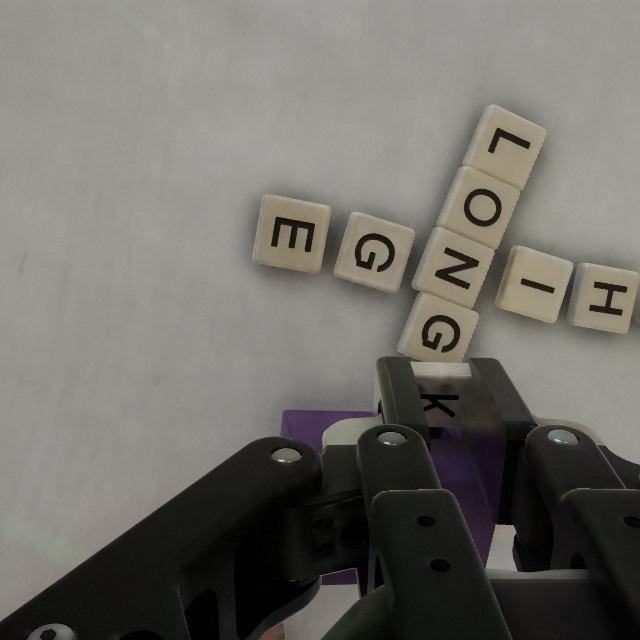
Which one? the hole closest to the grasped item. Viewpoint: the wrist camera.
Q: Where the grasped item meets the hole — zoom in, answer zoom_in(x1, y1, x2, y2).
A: zoom_in(300, 270, 530, 500)
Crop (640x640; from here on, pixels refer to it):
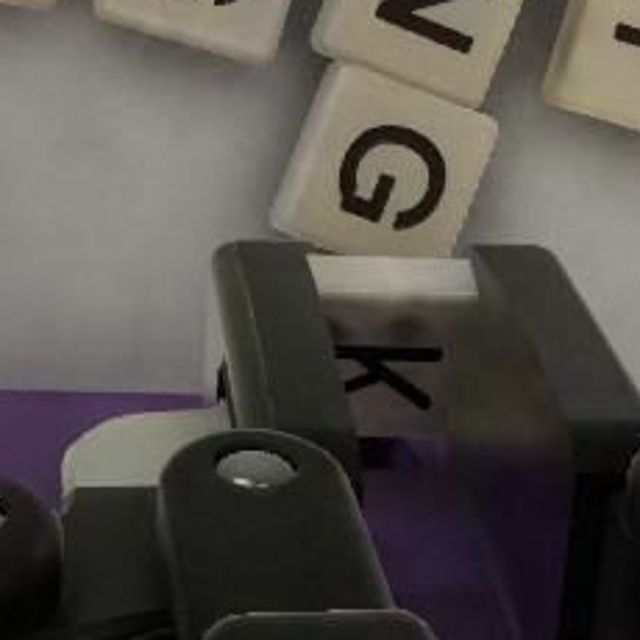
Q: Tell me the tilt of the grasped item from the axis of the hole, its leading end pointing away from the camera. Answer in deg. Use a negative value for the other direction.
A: 26
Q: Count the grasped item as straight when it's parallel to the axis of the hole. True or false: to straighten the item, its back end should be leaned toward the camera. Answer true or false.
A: false
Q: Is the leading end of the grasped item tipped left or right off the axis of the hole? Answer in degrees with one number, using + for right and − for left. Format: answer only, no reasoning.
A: 0
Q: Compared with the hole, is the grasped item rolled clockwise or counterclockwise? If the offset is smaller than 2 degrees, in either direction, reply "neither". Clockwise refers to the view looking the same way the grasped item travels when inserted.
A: clockwise
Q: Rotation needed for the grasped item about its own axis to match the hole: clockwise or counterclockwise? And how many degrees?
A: 10 degrees counterclockwise
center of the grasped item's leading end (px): (353, 420)
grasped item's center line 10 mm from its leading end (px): (367, 348)
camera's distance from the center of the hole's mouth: 18.2 cm
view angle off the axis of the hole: 63 degrees
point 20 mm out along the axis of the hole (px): (331, 241)
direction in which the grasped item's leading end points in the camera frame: [-0.01, 0.71, 0.70]
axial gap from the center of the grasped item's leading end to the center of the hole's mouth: 3.5 mm
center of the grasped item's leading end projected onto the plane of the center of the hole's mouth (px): (347, 454)
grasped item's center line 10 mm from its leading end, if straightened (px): (372, 317)
